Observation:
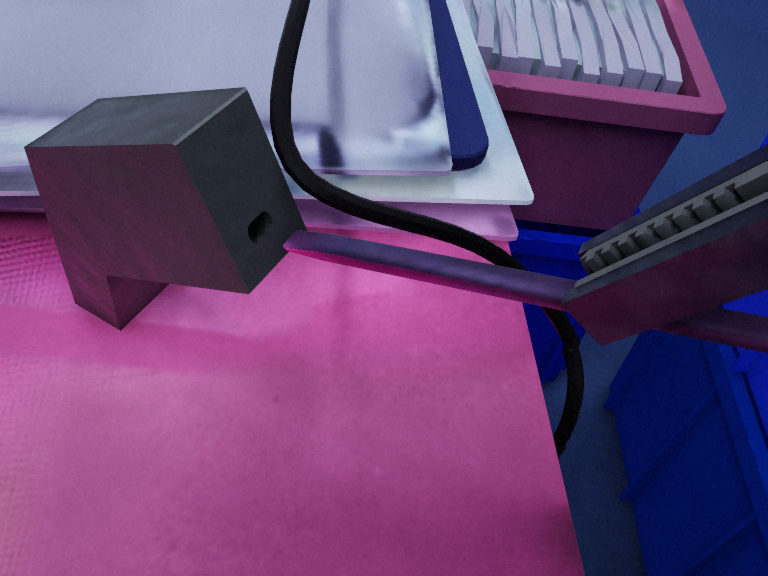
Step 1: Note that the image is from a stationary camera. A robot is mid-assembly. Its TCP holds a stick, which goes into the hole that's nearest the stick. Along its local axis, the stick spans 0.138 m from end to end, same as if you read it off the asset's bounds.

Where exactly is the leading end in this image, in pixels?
[289, 239]
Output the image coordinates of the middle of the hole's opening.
[260, 227]
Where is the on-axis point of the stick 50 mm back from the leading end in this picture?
[485, 278]
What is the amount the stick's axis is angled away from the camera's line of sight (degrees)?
59°
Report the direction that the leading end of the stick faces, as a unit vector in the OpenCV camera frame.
[-0.90, -0.19, 0.39]
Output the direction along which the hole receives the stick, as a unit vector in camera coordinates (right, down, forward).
[-0.83, -0.09, 0.55]
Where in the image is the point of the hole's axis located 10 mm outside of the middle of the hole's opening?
[292, 229]
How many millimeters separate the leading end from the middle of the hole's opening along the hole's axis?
2.0 mm
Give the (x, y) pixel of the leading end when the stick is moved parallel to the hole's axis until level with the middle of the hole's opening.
[282, 239]
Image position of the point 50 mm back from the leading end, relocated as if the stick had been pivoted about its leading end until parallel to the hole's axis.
[473, 253]
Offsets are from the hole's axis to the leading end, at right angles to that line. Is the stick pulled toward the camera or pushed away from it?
pushed
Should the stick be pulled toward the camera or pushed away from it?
pulled
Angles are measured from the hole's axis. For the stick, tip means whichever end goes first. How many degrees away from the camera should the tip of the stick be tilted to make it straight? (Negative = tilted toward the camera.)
10°
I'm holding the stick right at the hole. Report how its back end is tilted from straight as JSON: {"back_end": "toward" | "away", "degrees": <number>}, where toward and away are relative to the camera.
{"back_end": "away", "degrees": 10}
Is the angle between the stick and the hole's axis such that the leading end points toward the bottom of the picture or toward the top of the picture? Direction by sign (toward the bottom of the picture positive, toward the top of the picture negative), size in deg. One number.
-6
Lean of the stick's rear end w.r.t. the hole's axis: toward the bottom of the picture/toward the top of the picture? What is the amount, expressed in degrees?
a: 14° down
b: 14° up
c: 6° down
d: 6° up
c
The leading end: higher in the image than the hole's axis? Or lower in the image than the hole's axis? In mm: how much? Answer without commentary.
lower, 2.4 mm
